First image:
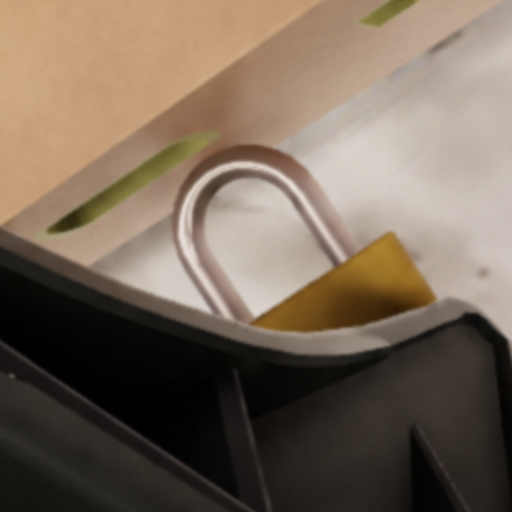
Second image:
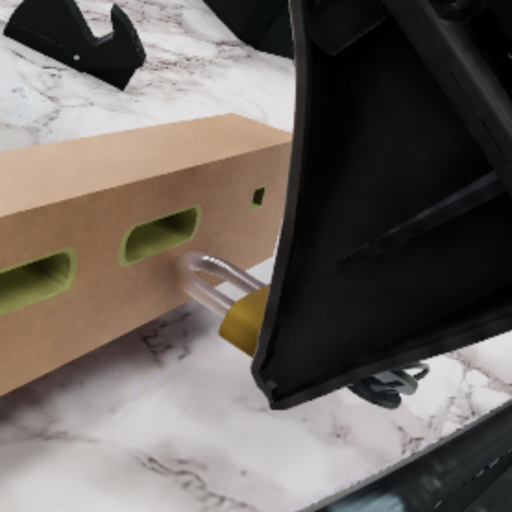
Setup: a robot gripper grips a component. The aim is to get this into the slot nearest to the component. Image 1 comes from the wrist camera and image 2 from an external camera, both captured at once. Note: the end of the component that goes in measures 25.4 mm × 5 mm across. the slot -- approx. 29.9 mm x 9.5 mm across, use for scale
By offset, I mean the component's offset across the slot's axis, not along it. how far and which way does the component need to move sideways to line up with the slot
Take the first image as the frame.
12.5 mm left
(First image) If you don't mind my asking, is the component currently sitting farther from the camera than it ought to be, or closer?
farther
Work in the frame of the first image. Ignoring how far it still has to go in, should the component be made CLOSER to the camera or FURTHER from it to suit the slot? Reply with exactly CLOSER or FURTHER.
CLOSER
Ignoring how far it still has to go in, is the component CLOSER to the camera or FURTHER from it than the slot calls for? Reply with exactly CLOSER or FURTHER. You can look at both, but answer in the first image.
FURTHER
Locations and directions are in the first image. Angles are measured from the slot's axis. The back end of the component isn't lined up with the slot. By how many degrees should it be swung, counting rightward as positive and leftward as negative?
-8°
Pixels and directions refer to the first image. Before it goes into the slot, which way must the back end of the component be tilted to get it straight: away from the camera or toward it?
The back end must be tilted 6° toward the camera.
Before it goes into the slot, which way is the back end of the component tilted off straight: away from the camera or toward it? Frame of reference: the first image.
The back end is tilted 6° away from the camera.
